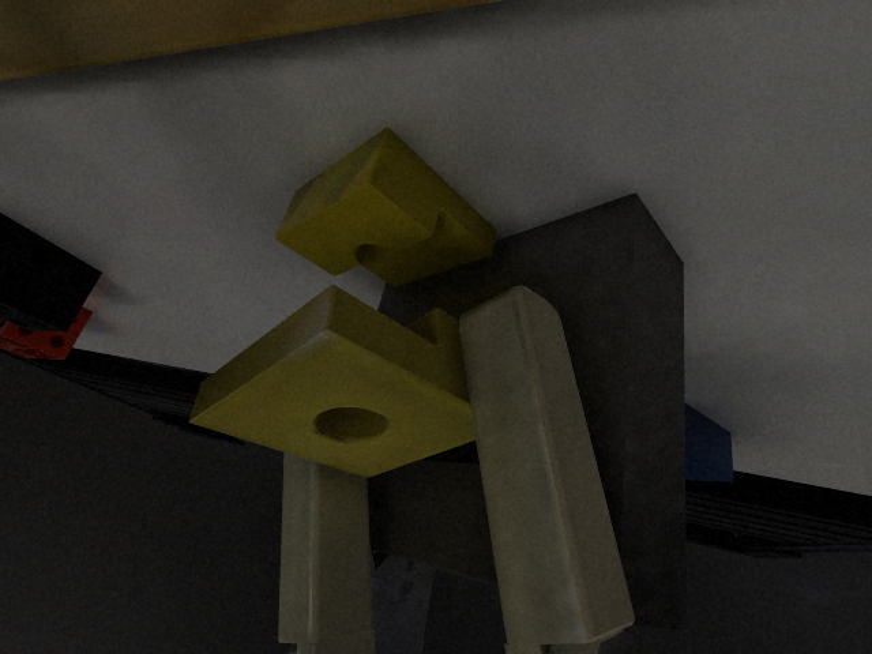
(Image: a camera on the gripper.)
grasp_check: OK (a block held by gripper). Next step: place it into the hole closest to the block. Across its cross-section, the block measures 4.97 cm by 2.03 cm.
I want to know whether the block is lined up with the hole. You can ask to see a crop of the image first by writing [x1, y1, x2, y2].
[200, 144, 710, 654]
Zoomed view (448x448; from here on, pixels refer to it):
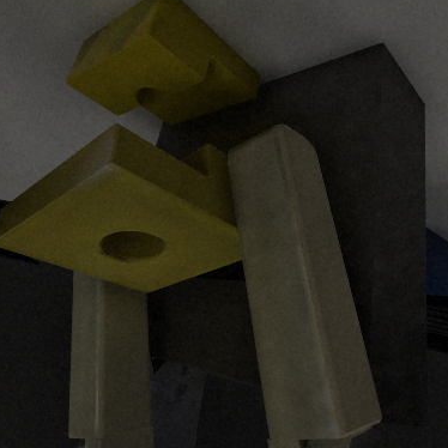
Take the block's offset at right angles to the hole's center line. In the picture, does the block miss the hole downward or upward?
It misses downward in the picture.
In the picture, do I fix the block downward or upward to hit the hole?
Fix it upward in the picture.
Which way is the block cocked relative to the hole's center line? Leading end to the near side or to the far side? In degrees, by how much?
0 degrees
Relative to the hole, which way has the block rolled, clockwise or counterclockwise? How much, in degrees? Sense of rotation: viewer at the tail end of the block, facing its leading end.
Counterclockwise, 17 degrees
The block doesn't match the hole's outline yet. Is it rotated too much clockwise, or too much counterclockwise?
It's rotated too much counterclockwise.
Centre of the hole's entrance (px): [233, 246]
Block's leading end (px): [203, 241]
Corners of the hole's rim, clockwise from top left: [187, 219], [306, 210], [297, 285], [173, 275]
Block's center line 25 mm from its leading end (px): [139, 211]
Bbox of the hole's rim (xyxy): [173, 210, 306, 285]
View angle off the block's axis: 49 degrees
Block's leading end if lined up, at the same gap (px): [207, 233]
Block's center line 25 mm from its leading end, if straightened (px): [139, 211]
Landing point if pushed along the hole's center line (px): [230, 253]
